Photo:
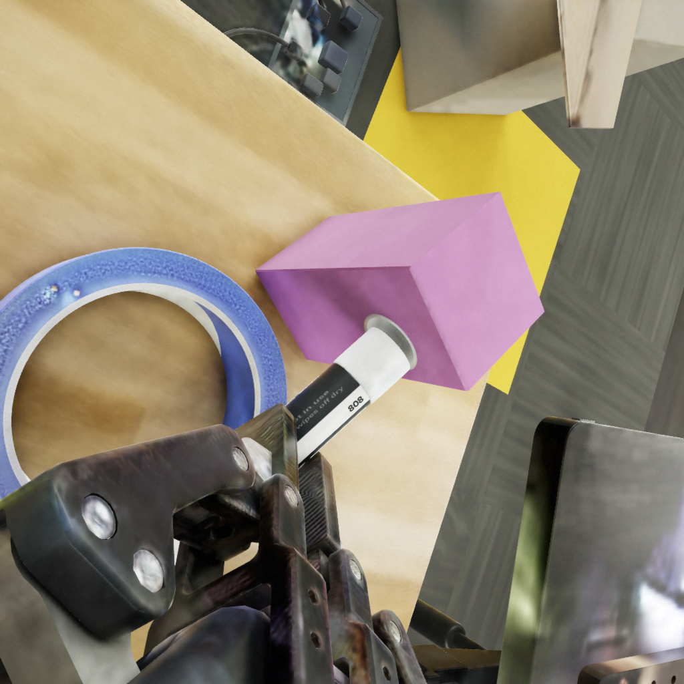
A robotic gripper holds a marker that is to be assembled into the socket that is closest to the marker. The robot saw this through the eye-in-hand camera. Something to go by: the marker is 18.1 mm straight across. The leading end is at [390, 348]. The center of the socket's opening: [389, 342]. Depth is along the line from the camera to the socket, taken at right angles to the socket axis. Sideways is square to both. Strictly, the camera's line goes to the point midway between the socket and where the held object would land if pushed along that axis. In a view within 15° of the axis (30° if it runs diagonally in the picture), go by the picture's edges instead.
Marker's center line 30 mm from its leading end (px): [321, 411]
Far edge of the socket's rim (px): [379, 352]
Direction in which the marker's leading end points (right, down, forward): [0.73, -0.65, 0.21]
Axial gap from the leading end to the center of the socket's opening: 2.8 mm
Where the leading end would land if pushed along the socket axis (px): [396, 343]
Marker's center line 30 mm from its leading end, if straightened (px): [325, 407]
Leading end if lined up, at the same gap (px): [384, 347]

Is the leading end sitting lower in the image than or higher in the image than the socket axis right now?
Lower

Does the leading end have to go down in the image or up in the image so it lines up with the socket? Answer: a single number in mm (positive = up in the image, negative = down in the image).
1.5

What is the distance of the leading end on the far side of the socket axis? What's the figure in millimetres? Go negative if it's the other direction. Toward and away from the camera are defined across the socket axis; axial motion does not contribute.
-2.9

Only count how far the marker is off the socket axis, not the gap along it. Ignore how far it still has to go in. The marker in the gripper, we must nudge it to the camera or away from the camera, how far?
Away from the camera, 2.9 mm.

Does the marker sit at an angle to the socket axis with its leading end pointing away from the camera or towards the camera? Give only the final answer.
Towards
